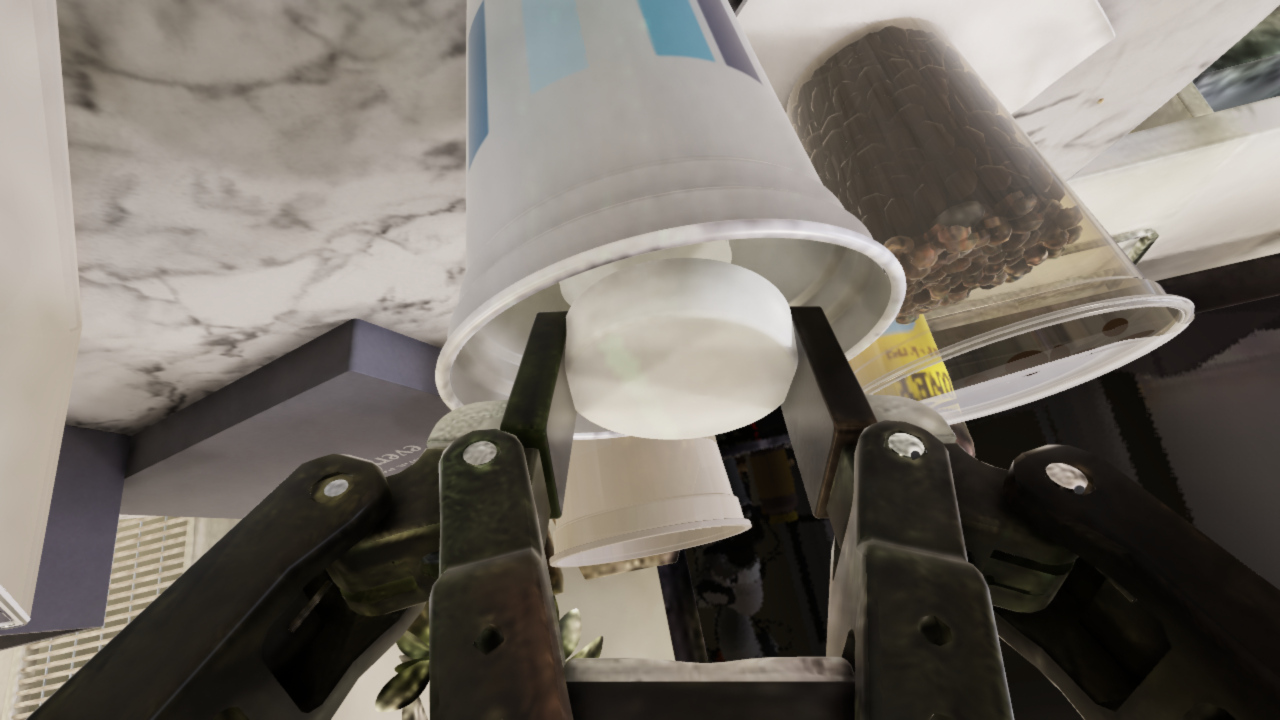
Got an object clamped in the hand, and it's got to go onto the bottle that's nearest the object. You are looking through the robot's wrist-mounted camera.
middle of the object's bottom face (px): [676, 335]
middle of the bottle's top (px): [646, 277]
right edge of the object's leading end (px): [791, 321]
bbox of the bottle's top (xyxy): [561, 224, 732, 318]
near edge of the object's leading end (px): [664, 256]
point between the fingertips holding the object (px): [676, 343]
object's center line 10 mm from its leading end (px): [679, 375]
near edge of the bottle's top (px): [634, 227]
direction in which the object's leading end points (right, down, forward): [-0.02, -0.83, 0.56]
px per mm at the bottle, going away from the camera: 2.1
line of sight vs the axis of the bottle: 60°
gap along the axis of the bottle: 19.6 mm
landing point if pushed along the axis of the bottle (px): [658, 255]
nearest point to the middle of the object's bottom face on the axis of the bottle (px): [663, 353]
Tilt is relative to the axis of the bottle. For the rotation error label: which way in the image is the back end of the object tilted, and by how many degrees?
Left, 8°
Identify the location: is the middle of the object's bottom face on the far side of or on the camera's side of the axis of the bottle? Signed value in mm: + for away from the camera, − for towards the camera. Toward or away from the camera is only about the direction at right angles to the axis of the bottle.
-8.1
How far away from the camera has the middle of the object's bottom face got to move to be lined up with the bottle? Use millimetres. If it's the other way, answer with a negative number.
8.1
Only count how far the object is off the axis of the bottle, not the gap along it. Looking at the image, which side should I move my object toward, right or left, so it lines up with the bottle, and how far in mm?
Left, 3.6 mm
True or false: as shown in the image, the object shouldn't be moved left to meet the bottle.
False
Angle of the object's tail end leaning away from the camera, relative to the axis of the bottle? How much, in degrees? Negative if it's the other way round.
-13
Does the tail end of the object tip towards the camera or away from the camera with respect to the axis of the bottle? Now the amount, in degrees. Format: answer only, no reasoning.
13° towards
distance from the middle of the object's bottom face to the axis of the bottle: 8.8 mm
